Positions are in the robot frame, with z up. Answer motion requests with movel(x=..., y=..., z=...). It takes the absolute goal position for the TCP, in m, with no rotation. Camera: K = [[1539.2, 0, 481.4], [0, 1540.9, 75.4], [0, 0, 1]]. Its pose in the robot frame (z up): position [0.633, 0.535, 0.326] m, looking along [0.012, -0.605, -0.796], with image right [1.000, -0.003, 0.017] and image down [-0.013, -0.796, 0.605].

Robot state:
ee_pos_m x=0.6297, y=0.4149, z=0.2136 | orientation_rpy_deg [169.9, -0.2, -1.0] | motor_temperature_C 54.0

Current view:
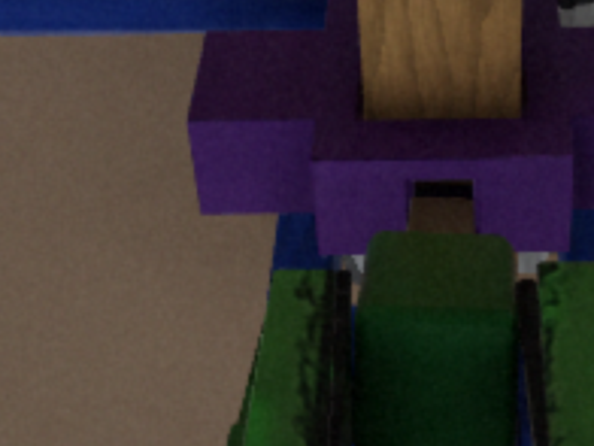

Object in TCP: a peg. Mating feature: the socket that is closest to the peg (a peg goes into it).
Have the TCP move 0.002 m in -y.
movel(x=0.6297, y=0.4129, z=0.2136)
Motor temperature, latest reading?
54.0 C
